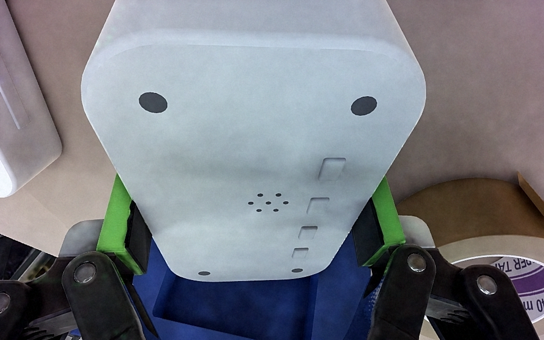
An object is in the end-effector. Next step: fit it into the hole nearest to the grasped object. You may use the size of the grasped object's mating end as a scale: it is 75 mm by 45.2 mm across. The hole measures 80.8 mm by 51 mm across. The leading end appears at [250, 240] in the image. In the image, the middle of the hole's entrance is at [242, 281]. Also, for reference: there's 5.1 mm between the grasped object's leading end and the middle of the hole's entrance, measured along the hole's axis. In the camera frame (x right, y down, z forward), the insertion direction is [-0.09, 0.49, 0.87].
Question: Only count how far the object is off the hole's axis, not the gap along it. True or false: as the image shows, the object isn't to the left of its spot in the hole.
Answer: True
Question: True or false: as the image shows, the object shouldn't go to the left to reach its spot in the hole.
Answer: False
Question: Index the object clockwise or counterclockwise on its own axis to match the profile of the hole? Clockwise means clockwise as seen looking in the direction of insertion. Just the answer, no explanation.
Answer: Clockwise
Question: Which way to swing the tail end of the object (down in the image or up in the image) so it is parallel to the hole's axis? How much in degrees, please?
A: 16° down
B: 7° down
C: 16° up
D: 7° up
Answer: B
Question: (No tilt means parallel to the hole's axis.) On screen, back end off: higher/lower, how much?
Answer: Higher, 7°
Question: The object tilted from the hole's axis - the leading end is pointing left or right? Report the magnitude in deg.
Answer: 1° right
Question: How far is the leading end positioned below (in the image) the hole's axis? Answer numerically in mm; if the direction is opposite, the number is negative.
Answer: -20.9
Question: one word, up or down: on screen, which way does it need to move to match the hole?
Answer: down
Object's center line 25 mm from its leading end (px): [250, 219]
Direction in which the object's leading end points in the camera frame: [-0.07, 0.59, 0.81]
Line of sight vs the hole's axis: 10°
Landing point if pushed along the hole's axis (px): [249, 243]
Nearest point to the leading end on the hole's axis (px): [242, 279]
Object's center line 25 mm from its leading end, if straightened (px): [251, 225]
